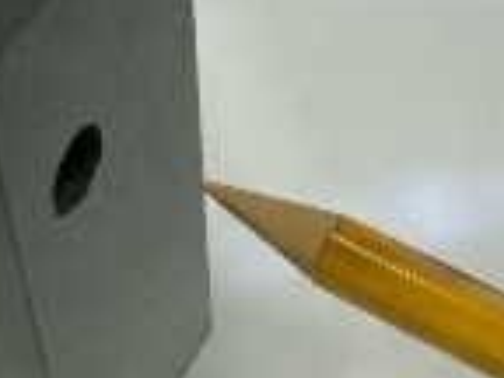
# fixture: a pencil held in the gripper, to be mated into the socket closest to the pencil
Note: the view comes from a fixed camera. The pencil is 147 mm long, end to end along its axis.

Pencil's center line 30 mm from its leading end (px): [494, 333]

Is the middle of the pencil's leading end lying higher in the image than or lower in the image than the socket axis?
Higher

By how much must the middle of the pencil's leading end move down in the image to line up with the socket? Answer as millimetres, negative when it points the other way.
3
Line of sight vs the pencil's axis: 73°

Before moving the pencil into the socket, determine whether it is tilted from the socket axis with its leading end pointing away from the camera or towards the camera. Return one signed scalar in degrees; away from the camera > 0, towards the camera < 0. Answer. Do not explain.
0
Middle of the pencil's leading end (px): [201, 183]
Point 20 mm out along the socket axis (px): [257, 242]
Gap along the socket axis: 13 mm
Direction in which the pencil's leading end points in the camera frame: [-0.78, -0.41, 0.47]
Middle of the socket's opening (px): [77, 170]
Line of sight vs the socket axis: 68°

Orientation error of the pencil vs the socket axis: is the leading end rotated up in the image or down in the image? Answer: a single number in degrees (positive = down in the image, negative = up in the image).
-6

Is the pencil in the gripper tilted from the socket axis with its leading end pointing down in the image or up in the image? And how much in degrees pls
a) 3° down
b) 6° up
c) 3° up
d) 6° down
b
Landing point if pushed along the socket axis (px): [90, 140]

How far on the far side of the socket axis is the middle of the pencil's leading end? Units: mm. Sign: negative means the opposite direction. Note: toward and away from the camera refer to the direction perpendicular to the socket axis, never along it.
0
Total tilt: 6°
